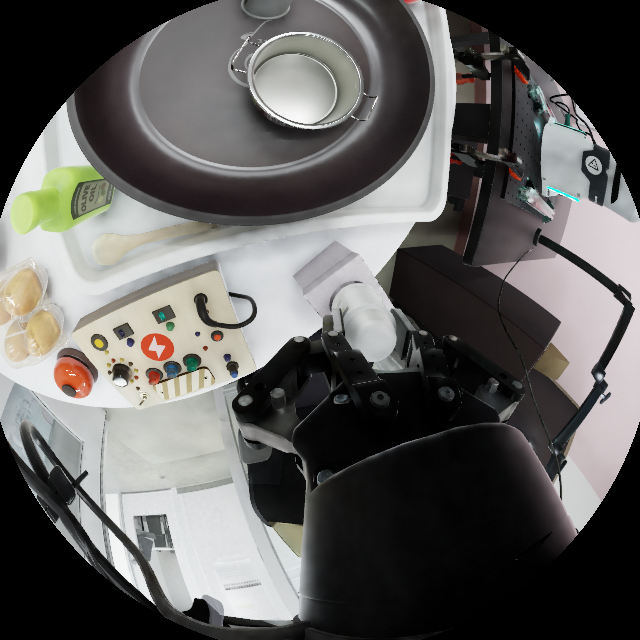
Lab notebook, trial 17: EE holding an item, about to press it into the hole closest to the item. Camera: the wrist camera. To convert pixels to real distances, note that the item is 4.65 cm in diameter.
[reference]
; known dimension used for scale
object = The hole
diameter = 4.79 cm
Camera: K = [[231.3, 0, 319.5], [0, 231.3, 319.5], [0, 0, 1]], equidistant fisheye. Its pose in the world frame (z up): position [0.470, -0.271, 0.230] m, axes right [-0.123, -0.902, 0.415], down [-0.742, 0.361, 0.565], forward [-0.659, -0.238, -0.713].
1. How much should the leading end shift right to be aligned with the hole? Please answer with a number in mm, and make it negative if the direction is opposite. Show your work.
Leading end at x=357, y=308, hole at x=353, y=304
Gap along the axis ≈ 26.0 mm
Pushed straight in, it lands at x=350, y=300
Its miss has a component of 2.4 px left
Scale that way ≈ 0.98 px/mm
Offset = 2.4 / 0.98 = 2.4 mm
Answer: 2.4
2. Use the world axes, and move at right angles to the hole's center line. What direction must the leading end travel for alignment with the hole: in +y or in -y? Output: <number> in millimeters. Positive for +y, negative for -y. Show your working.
Move right ≈ 2.5 mm, along [-0.16, -0.94, 0.31]
Move down in the image ≈ 4.2 mm, along [-0.93, 0.25, 0.26]
y: 2.5 × -0.94 + 4.2 × 0.25 = -1.3 mm
Answer: -1.3
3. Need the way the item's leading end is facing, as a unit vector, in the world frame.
[-0.37, -0.35, -0.86]
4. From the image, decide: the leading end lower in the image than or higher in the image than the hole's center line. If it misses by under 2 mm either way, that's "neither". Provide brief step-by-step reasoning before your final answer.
Leading end at x=357, y=308, hole at x=353, y=304
Gap along the axis ≈ 26.0 mm
Pushed straight in, it lands at x=350, y=300
Its miss has a component of 4.1 px up in the image
Scale that way ≈ 0.97 px/mm
Offset = 4.1 / 0.97 = 4.2 mm
Answer: Higher
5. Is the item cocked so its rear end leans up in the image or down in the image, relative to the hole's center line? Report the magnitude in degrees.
2 degrees up
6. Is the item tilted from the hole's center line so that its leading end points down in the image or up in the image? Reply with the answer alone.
Down
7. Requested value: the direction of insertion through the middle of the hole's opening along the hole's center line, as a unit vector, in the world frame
[-0.32, -0.25, -0.91]
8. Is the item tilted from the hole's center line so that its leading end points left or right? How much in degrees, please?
6 degrees right
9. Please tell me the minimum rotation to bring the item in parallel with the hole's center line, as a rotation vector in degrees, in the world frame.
[6, -3, -1]
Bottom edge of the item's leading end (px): x=356, y=333
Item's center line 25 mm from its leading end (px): x=362, y=318
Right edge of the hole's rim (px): x=375, y=303
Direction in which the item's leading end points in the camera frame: [0.00, -0.34, 0.94]
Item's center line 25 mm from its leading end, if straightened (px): x=366, y=319
